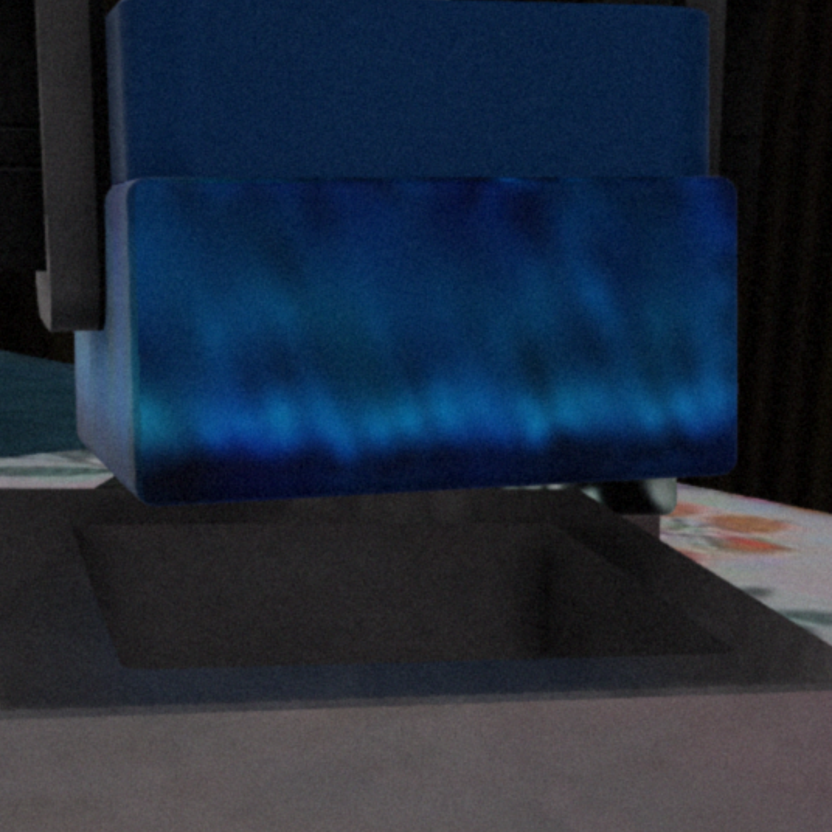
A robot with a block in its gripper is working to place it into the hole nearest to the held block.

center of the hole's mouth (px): (376, 583)
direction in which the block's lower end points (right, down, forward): [0.01, 0.99, 0.17]
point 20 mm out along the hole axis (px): (384, 417)
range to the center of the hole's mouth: 22.3 cm
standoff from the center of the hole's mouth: 14.7 mm
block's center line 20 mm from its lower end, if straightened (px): (388, 289)
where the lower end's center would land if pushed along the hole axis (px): (374, 580)
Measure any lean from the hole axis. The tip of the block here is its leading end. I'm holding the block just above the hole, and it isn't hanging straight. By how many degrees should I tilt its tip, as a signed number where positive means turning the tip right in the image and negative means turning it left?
-4°
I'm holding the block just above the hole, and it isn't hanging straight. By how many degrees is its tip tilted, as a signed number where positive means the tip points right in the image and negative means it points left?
4°
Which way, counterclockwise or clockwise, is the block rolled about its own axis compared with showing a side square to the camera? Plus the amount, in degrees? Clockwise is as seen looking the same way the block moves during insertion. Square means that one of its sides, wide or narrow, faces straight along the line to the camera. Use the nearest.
14° counterclockwise
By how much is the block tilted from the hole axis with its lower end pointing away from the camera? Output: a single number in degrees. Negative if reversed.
-4
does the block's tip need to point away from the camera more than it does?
yes
